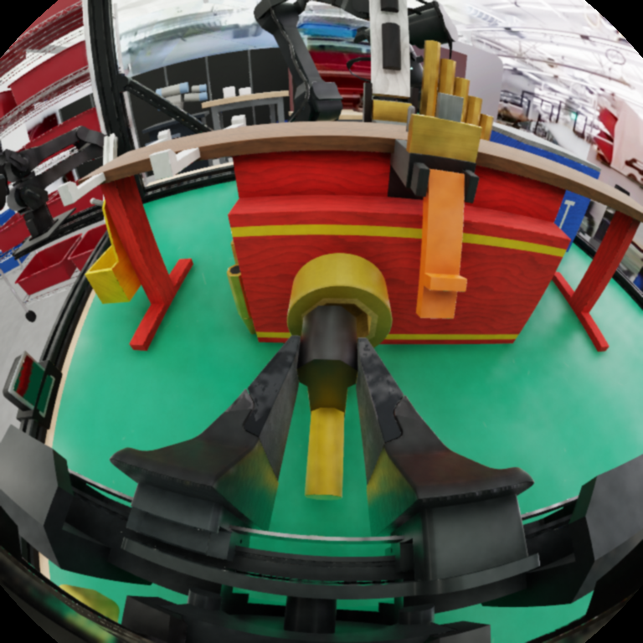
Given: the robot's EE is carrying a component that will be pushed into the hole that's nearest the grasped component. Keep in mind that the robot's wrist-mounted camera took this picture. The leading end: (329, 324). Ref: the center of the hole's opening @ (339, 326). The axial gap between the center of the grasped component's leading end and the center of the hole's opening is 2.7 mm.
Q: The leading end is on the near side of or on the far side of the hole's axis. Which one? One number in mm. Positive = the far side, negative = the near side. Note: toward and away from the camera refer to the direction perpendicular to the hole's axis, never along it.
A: -4.1

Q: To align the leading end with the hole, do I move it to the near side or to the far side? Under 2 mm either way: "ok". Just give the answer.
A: far side

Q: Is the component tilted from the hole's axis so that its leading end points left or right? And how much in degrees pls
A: right, 1°
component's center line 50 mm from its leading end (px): (324, 435)
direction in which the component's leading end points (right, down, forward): [0.05, -0.72, 0.69]
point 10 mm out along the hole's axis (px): (339, 343)
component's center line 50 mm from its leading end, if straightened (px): (326, 435)
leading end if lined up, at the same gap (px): (339, 330)
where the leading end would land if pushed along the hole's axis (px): (330, 319)
